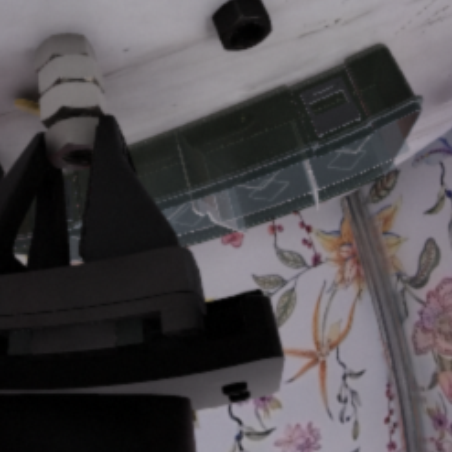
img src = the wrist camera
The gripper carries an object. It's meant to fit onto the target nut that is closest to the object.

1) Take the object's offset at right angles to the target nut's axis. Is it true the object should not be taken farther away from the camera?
Yes
